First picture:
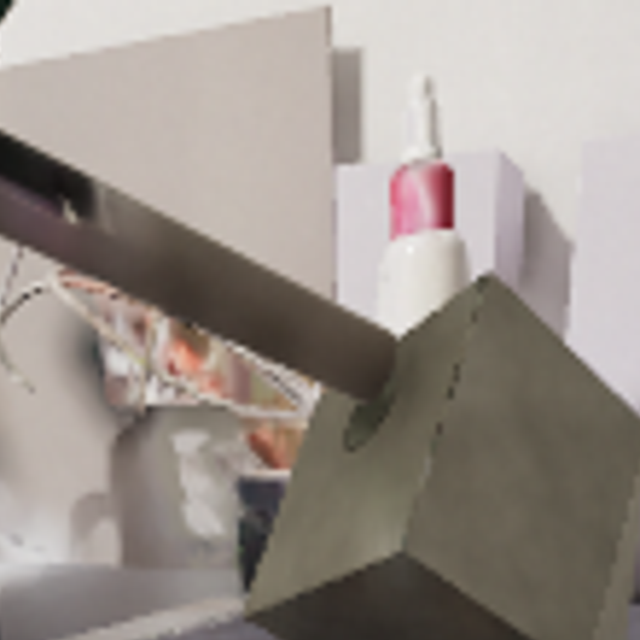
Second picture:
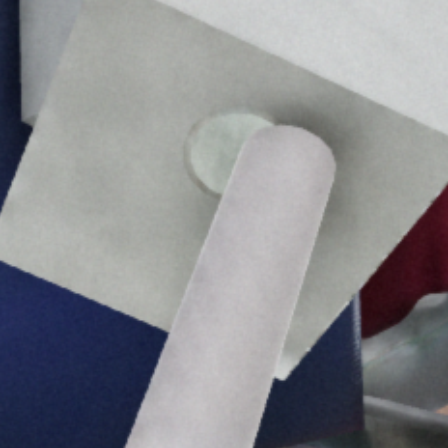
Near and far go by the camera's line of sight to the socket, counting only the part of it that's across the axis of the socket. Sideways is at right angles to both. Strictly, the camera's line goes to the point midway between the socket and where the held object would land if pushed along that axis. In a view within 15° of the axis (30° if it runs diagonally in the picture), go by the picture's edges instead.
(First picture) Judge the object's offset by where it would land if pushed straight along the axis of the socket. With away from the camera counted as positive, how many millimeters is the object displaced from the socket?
-1.6 mm
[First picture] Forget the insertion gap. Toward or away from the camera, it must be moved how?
Away from the camera
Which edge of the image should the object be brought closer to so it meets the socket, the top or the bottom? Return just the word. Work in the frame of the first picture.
bottom
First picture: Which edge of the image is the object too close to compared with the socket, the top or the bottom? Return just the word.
top
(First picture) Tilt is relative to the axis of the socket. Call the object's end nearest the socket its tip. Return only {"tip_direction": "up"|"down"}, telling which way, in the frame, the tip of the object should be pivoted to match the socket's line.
{"tip_direction": "down"}
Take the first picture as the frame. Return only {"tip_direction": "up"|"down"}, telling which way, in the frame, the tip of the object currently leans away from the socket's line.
{"tip_direction": "up"}
